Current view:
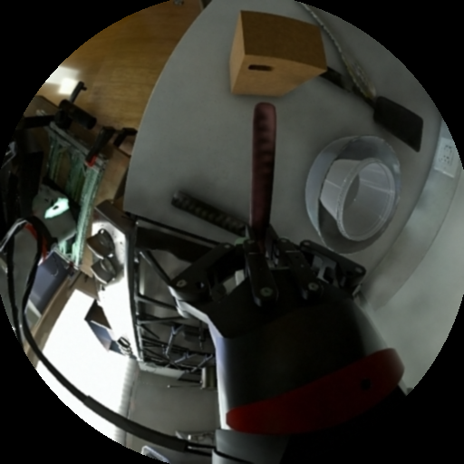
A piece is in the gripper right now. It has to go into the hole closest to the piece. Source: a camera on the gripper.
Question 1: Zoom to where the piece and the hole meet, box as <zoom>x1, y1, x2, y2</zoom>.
<zoom>190, 20, 330, 160</zoom>
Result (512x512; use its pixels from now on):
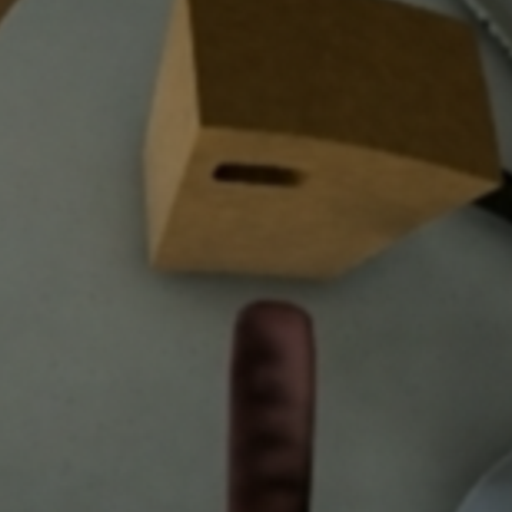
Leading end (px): (271, 302)
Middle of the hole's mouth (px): (261, 175)
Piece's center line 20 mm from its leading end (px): (272, 386)
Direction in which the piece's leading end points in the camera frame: [-0.03, -0.82, -0.57]
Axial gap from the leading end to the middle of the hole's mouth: 33.2 mm
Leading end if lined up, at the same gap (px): (269, 301)
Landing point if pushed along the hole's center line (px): (263, 175)
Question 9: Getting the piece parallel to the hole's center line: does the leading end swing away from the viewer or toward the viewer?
Away
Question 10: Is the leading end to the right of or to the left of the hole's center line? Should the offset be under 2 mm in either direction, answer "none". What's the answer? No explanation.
none
